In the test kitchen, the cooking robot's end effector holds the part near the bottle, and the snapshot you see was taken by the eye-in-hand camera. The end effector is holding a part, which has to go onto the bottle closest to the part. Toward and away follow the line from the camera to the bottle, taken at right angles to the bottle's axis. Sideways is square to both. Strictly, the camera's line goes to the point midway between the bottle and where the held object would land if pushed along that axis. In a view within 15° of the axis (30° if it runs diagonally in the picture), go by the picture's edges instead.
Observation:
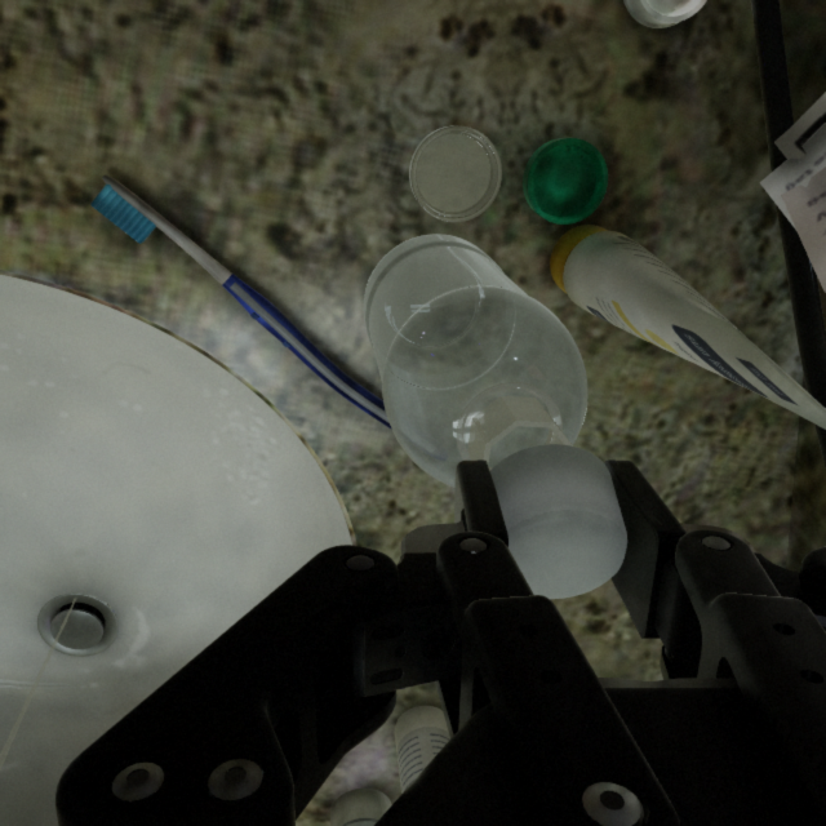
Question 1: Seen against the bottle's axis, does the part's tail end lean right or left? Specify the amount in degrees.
Left, 13°
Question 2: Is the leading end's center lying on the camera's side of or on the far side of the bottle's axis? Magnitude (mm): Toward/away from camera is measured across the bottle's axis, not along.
Camera's side, 0.3 mm
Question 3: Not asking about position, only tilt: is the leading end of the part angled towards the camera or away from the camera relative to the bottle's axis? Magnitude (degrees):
Towards, 13°
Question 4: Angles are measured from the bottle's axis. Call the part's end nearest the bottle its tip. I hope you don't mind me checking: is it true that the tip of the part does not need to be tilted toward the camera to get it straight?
Yes
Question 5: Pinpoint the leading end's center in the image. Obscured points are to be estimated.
[545, 492]
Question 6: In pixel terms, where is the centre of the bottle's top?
[527, 464]
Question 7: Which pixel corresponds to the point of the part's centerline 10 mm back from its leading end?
[552, 526]
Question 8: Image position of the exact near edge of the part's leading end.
[517, 450]
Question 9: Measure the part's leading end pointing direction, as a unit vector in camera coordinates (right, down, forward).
[-0.02, -0.64, 0.77]
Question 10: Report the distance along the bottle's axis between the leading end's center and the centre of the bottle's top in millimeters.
14.6 mm
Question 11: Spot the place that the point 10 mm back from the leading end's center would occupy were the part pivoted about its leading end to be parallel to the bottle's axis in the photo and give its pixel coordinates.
[558, 515]
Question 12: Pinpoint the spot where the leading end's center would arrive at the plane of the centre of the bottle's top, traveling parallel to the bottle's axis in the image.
[528, 462]
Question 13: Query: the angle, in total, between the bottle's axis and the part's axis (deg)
18°
